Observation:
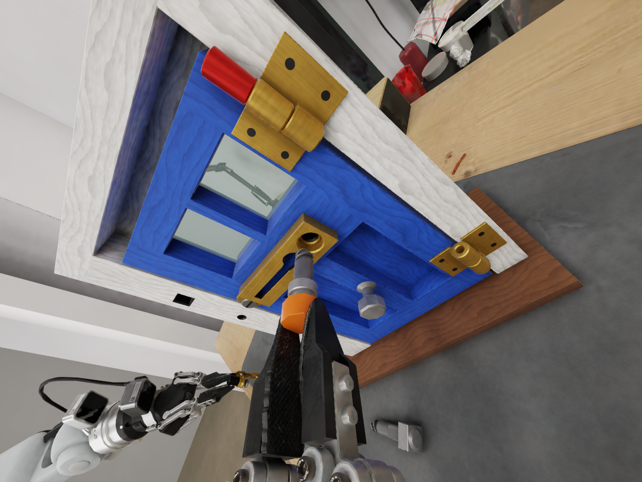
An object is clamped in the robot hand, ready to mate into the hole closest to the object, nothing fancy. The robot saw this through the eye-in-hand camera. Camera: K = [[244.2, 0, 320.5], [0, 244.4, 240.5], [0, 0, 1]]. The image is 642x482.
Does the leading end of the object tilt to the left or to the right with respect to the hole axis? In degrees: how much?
3° right
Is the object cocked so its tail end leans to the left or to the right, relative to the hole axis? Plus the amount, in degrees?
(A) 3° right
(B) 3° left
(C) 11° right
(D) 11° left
B
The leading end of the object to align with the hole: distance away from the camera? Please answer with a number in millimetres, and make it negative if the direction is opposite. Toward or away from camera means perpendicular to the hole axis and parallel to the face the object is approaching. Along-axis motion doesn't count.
0.7
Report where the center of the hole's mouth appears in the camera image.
(310, 242)
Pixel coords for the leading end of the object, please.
(304, 248)
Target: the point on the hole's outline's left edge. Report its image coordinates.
(297, 243)
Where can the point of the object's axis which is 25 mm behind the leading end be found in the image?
(303, 277)
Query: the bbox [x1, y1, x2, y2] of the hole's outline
[297, 233, 323, 251]
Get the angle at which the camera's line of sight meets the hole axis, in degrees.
42
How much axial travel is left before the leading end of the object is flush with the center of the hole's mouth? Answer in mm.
6.5 mm
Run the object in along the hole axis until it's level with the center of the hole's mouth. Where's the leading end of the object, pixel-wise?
(304, 242)
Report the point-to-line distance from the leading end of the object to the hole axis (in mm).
4.4
